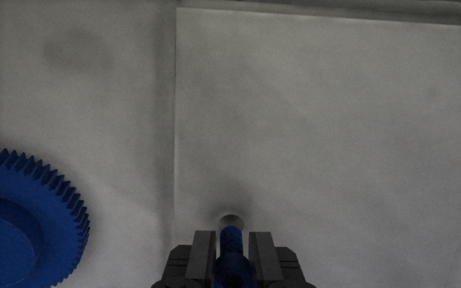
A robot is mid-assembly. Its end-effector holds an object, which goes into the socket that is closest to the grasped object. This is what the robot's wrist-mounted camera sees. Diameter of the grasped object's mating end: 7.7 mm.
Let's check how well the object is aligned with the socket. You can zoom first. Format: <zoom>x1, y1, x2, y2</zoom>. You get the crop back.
<zoom>160, 168, 280, 288</zoom>
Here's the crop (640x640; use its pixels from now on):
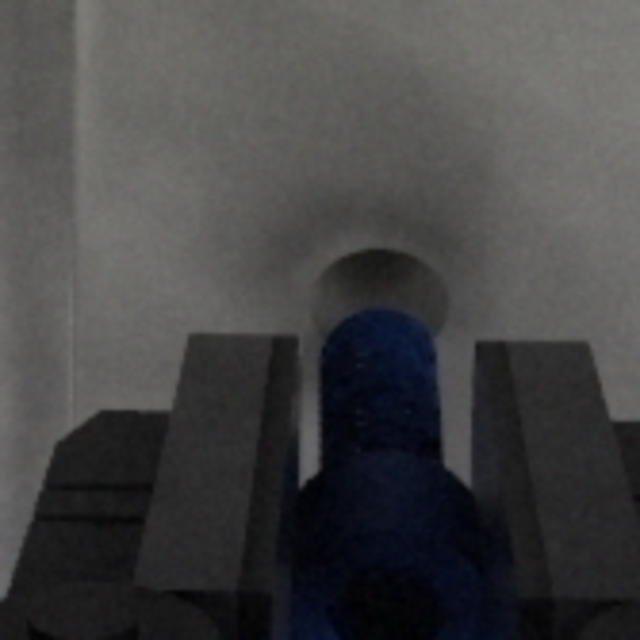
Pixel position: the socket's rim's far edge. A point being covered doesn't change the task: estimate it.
(379, 361)
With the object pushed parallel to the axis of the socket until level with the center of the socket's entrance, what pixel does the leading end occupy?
(377, 345)
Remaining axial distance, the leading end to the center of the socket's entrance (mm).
1.1 mm
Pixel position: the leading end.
(378, 356)
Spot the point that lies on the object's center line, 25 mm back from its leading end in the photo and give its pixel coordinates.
(386, 599)
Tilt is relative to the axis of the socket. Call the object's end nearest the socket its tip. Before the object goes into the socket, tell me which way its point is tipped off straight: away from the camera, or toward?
Away
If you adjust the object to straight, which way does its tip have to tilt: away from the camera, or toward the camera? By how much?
Toward the camera, 5 degrees
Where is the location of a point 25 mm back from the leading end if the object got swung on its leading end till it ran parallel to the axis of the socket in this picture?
(381, 629)
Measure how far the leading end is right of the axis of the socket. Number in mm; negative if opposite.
-0.1
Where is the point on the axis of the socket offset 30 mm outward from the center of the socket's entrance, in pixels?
(382, 637)
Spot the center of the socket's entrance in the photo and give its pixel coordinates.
(378, 307)
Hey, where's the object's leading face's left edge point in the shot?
(318, 357)
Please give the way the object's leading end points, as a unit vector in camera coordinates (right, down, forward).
[-0.02, -0.39, 0.92]
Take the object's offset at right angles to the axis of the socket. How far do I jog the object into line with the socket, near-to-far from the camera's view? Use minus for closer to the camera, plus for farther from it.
-3.2 mm
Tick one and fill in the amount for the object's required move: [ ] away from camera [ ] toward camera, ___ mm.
Toward camera, 3.2 mm
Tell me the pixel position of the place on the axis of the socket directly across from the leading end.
(378, 318)
